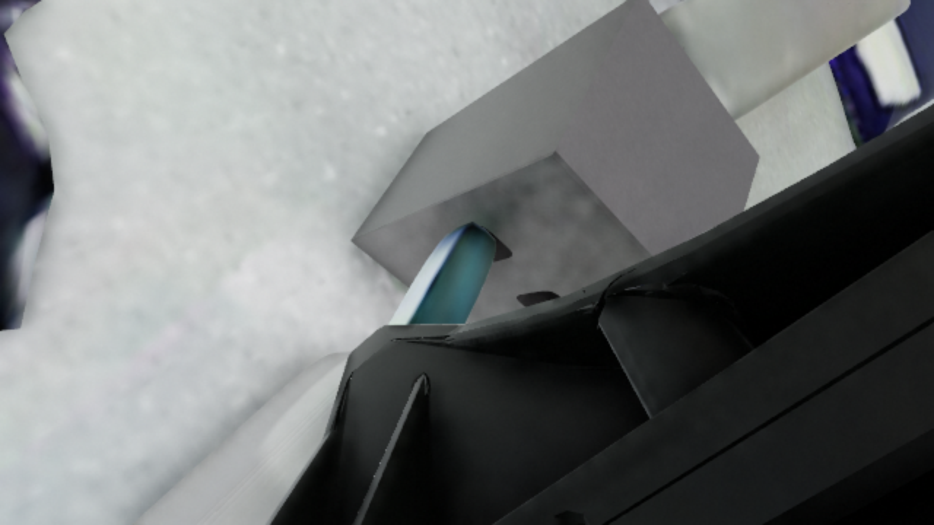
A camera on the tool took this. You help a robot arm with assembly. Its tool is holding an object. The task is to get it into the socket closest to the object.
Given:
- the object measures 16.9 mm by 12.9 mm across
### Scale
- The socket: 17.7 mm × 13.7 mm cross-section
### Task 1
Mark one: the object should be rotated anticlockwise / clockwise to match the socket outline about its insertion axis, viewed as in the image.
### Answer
clockwise
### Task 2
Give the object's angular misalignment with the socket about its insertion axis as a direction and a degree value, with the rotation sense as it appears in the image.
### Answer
anticlockwise 5 deg
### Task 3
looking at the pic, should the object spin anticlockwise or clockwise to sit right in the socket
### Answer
clockwise
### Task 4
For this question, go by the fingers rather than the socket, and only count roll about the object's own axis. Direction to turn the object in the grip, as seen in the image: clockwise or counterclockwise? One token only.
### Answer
clockwise
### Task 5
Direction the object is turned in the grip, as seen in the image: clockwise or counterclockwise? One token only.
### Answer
counterclockwise
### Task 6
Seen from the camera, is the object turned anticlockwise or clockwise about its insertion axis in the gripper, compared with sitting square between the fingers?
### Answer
Anticlockwise
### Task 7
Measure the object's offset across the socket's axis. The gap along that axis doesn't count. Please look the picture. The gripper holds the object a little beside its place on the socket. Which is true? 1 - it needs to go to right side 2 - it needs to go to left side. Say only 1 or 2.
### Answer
1
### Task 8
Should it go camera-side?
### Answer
No.
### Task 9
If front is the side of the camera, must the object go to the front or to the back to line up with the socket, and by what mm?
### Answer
To the back, 8.0 mm.
